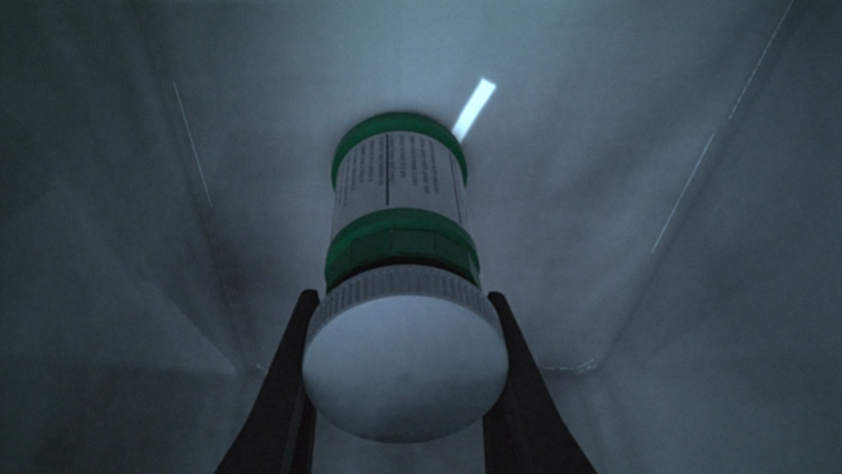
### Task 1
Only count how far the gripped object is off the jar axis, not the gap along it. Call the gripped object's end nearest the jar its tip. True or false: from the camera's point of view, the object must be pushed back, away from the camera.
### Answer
False

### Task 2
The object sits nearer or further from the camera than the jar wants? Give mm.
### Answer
Further, 2 mm.

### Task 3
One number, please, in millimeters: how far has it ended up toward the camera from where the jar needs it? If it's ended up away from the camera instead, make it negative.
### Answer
-2 mm

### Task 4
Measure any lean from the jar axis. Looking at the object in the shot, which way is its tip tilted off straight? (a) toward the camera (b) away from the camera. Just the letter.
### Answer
b

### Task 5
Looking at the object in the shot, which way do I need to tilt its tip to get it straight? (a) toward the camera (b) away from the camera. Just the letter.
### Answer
a
